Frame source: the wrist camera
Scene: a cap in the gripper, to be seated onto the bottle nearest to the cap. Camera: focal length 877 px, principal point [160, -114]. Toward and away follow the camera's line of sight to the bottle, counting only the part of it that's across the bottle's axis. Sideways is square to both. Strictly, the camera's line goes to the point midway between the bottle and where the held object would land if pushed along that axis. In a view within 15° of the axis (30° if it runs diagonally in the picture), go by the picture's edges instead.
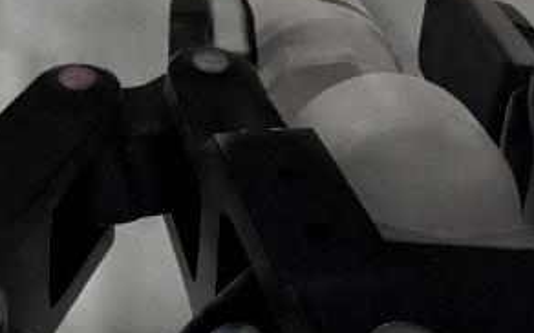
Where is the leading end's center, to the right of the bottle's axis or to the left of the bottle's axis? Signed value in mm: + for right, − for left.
+3
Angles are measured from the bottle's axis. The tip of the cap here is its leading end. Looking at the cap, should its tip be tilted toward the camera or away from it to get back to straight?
toward
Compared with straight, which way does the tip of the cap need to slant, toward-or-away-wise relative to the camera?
Toward the camera
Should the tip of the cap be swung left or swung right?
It should be swung right.
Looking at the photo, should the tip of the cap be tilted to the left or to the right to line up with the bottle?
To the right.
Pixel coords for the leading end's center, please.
[382, 191]
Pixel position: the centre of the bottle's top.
[328, 129]
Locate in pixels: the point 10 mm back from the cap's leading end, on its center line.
[402, 216]
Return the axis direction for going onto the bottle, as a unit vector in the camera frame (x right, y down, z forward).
[0.01, -0.06, 1.00]
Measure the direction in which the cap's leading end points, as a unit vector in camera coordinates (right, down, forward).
[0.00, 0.03, 1.00]
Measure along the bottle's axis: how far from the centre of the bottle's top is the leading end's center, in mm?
30 mm
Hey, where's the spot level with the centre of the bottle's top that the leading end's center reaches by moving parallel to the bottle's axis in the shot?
[341, 122]
